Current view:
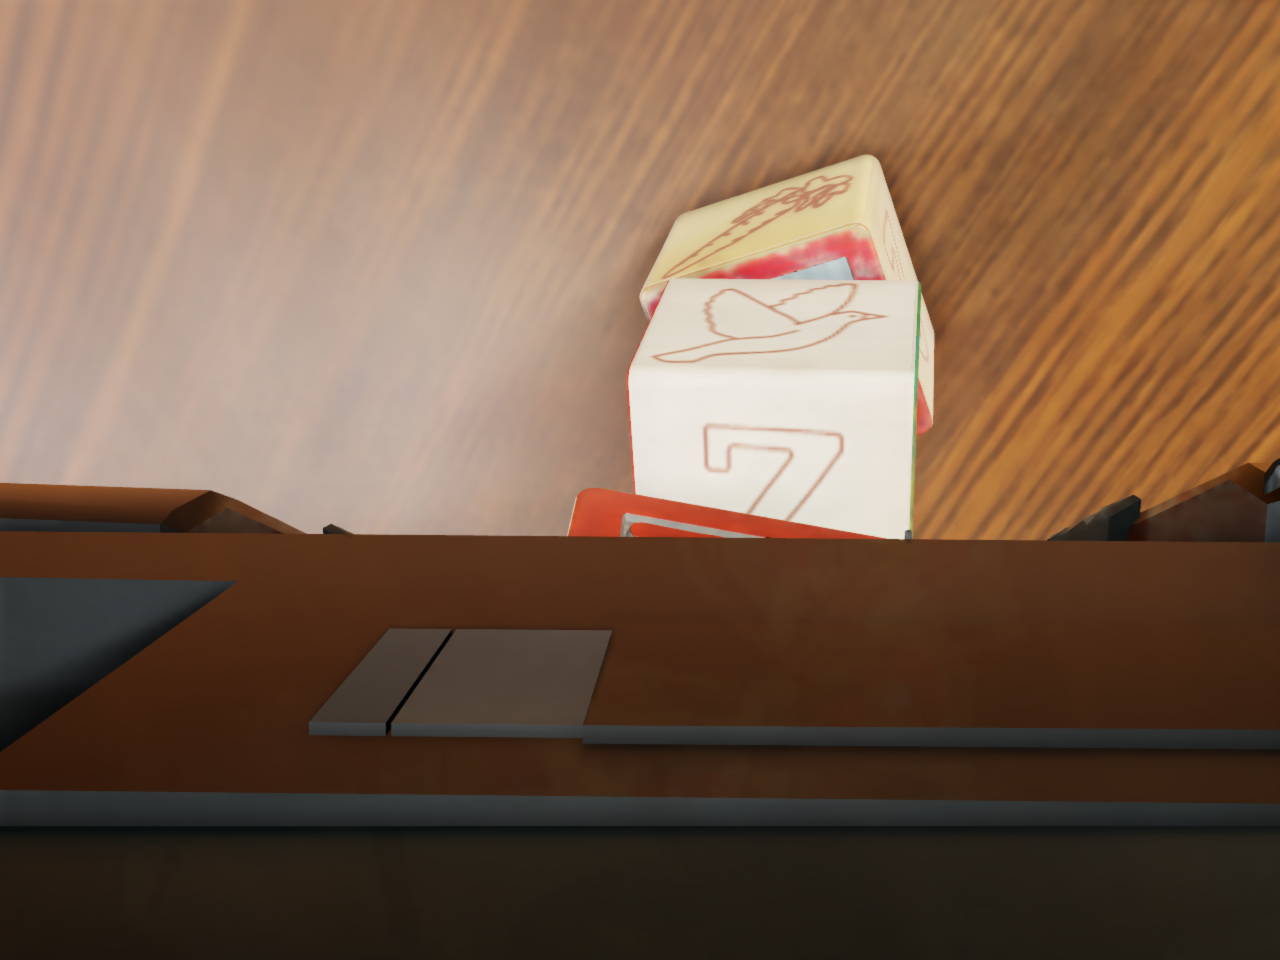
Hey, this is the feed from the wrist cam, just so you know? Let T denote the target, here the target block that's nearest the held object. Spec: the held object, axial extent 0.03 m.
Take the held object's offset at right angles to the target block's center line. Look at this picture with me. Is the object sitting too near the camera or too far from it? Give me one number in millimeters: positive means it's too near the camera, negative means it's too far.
+2.9 mm
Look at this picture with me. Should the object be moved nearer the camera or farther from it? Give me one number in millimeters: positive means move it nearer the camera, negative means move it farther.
-2.9 mm
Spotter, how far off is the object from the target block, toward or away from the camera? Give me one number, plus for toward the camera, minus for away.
+2.9 mm
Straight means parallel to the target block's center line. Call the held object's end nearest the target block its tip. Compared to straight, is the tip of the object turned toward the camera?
No
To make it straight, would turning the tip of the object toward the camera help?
Yes
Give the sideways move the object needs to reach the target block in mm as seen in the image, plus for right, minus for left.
+0.9 mm
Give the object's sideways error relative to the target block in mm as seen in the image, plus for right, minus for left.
-0.9 mm
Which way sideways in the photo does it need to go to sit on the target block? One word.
right
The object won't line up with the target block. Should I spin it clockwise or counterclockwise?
Spin it 12.3° counterclockwise.
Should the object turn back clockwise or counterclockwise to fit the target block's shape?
counterclockwise
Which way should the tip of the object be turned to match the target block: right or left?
Right
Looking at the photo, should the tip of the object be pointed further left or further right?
It should be pointed further right.
